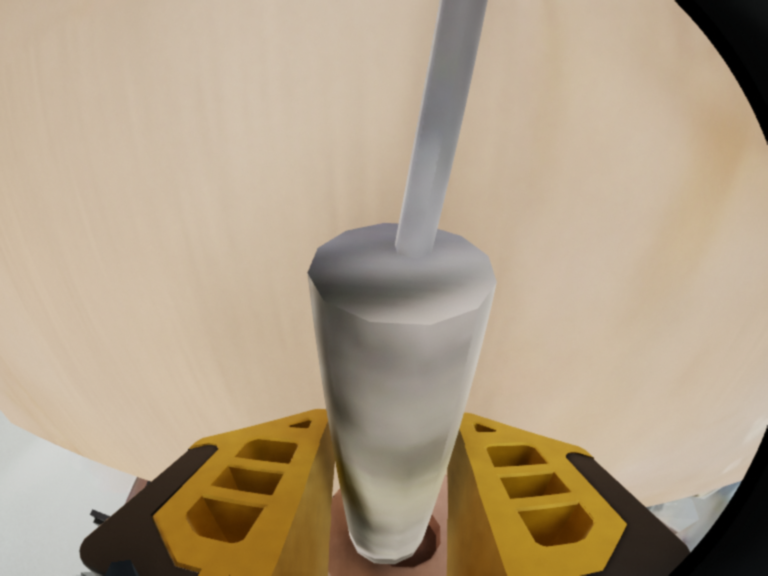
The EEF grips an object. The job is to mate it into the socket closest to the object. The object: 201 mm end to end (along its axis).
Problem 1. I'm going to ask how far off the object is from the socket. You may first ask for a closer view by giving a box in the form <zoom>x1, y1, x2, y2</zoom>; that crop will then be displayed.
<zoom>260, 336, 500, 576</zoom>
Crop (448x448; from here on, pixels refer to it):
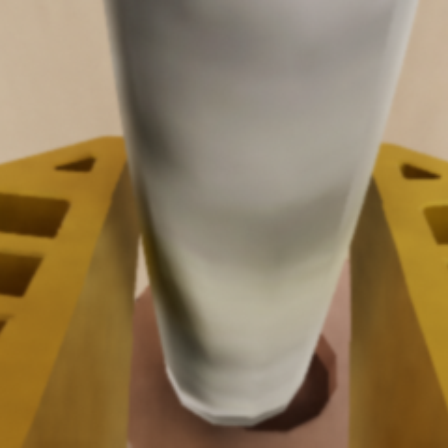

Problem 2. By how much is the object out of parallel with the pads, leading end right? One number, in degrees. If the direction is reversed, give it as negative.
-1

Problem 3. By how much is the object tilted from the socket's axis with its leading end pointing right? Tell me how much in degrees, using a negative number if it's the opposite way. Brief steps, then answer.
Leading end at (236, 365)
50 mm back along its center line: (249, 258)
If it were straight, that would be at (245, 252)
The difference has a component of 4.9 px right
At about 7.17 px/mm, that's 4.9 / 7.17 = 0.7 mm
Its tail end leans asin(0.7 / 50) = 1° that way, so its leading end points left
So: -1

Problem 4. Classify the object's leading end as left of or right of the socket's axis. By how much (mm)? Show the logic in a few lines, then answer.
Leading end at (236, 365), socket at (269, 370)
Gap along the axis ≈ 2.2 mm
Pushed straight in, it lands at (235, 368)
Its miss has a component of 33.3 px left
Scale that way ≈ 5.03 px/mm
Offset = 33.3 / 5.03 = 6.6 mm
So: left, 6.6 mm

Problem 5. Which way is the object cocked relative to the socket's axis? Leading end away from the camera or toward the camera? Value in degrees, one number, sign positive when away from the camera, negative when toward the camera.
1
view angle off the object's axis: 18 deg
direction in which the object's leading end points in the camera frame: [-0.03, 0.81, 0.58]
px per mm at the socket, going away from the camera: 4.5
